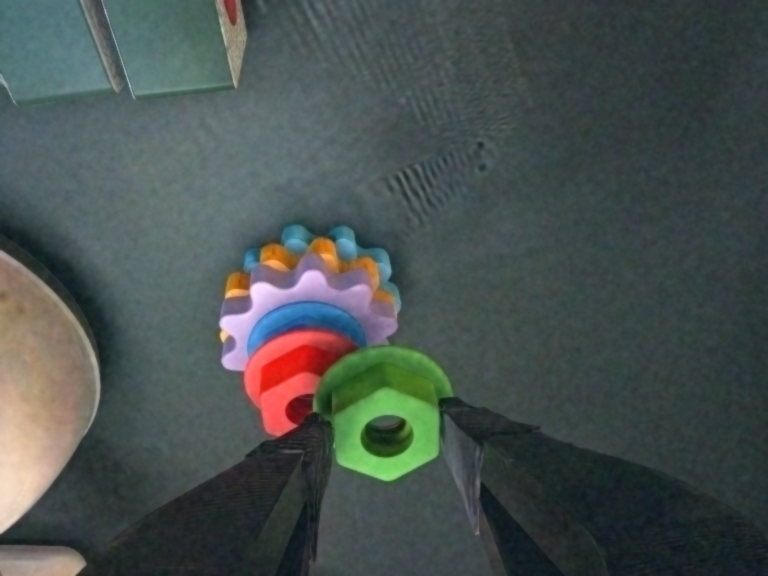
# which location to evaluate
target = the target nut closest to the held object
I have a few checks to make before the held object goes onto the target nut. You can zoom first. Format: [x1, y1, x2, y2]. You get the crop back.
[180, 126, 630, 576]
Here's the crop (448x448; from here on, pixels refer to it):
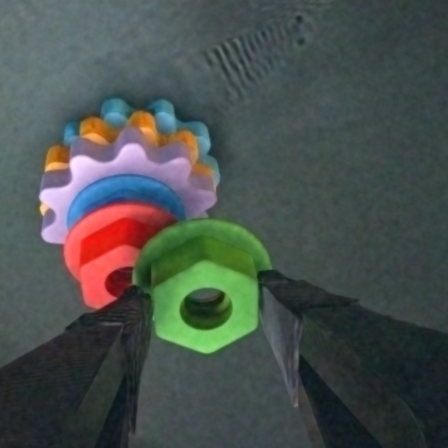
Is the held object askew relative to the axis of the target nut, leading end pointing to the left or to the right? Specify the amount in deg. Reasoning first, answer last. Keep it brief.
Leading end at (202, 275)
10 mm back along its center line: (205, 301)
If it were straight, that would be at (206, 306)
The difference has a component of 1.0 px to the left
At about 4.23 px/mm, that's 1.0 / 4.23 = 0.2 mm
Its tail end leans asin(0.2 / 10) = 1° that way, so its leading end points to the right
Final answer: 1° right
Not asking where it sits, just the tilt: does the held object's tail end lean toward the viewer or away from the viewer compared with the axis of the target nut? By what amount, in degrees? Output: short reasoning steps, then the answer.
Leading end at (202, 275)
10 mm back along its center line: (205, 301)
If it were straight, that would be at (206, 306)
The difference has a component of 5.4 px toward the viewer
At about 2.8 px/mm, that's 5.4 / 2.8 = 1.9 mm
Its tail end leans asin(1.9 / 10) = 11° that way, so its leading end points away from the viewer
Final answer: 11° toward
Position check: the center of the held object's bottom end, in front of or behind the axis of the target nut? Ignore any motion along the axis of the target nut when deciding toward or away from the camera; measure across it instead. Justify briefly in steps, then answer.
Leading end at (202, 275), target nut at (128, 284)
Gap along the axis ≈ 4.7 mm
Pushed straight on, it lands at (200, 261)
Its miss has a component of 16.3 px toward the viewer
Scale that way ≈ 2.69 px/mm
Offset = 16.3 / 2.69 = 6.1 mm
Final answer: In front
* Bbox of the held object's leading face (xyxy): [132, 215, 270, 329]
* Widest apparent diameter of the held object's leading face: 139 px
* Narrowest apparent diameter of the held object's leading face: 113 px
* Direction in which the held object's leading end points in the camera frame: [-0.08, -0.44, 0.90]
